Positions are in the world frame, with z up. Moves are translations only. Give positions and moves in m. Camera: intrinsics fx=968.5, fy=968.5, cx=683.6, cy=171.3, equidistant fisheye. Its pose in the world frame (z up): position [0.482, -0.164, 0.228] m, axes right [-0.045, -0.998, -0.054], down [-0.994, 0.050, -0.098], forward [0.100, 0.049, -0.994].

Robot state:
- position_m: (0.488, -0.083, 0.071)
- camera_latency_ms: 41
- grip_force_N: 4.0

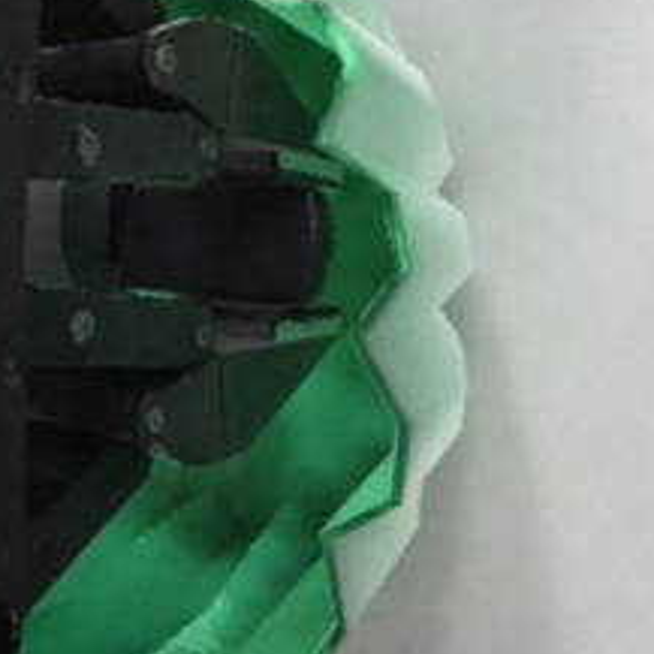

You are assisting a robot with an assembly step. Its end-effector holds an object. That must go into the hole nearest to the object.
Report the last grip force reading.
4.0 N

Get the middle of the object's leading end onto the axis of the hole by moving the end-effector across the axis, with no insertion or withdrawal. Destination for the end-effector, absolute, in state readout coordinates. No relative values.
(0.492, -0.083, 0.072)

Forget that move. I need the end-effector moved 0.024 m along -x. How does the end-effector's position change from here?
(-0.024, 0.000, 0.000)
